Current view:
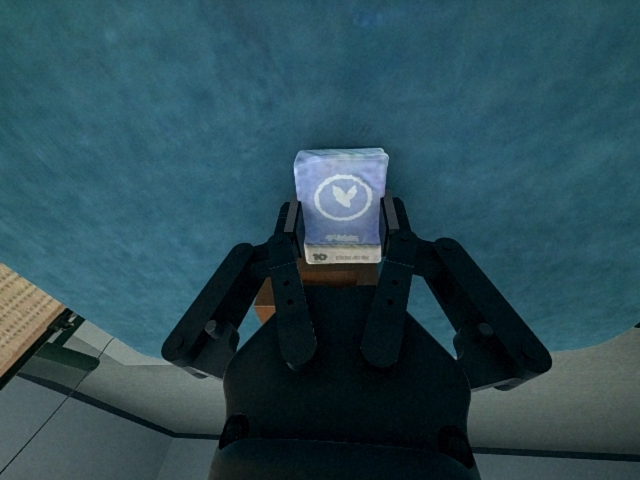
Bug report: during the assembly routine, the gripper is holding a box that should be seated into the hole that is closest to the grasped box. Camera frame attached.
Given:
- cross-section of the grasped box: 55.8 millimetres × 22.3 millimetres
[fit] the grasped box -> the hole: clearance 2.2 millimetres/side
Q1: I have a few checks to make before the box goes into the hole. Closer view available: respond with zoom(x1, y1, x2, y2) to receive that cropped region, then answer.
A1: zoom(230, 160, 430, 360)
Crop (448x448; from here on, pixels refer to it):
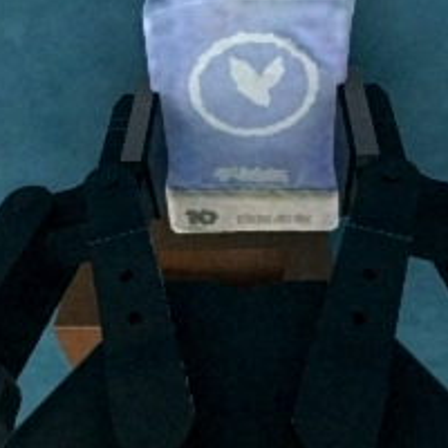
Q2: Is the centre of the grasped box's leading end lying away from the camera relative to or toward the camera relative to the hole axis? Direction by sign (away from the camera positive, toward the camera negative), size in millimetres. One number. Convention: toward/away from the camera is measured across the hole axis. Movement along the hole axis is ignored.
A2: 0.7
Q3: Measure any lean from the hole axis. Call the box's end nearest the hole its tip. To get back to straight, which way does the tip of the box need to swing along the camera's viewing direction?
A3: Away from the camera
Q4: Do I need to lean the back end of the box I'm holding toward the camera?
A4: Yes.
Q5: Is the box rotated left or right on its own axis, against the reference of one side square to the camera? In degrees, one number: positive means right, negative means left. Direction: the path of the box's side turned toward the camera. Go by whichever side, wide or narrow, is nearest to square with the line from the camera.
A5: -1
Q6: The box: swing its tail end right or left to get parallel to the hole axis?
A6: Left
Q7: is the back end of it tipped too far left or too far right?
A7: right
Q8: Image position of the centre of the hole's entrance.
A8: (204, 277)
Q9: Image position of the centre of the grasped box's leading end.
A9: (251, 214)
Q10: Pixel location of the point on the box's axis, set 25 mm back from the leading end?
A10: (249, 150)
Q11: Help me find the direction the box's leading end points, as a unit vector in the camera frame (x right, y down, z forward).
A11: [0.07, 0.83, 0.55]
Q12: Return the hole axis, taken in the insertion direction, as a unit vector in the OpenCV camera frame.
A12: [0.10, 0.75, 0.65]
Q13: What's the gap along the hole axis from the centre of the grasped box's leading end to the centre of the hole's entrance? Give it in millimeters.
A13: 29.1 mm
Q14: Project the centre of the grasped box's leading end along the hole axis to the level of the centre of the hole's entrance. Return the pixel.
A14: (254, 270)
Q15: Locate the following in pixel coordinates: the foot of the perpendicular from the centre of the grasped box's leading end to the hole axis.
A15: (195, 222)
